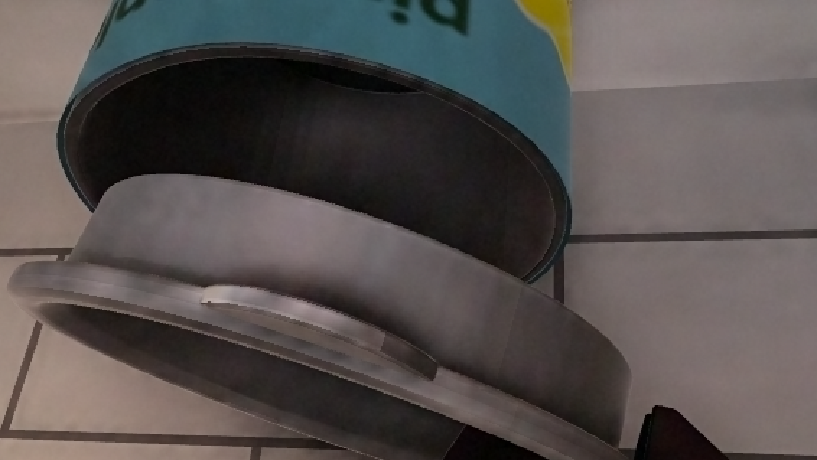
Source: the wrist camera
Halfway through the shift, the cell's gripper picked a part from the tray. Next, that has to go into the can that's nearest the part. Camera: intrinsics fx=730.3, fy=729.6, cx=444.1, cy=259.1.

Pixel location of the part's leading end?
[366, 314]

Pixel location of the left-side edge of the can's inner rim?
[78, 180]

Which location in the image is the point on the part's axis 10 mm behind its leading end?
[335, 399]

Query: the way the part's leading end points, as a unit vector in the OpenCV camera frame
[0.30, -0.89, 0.34]

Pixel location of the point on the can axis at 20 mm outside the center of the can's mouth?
[295, 367]

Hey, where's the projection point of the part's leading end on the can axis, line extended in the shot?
[301, 331]

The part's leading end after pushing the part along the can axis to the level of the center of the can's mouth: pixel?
[382, 197]

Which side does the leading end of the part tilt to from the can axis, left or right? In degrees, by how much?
11.0° right

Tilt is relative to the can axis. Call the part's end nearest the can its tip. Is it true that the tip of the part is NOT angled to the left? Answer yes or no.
yes

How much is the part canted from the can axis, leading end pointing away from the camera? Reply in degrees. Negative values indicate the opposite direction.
-8.6

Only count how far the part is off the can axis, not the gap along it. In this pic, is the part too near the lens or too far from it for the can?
Too near

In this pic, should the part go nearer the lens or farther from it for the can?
Farther

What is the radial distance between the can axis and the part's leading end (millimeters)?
11.0
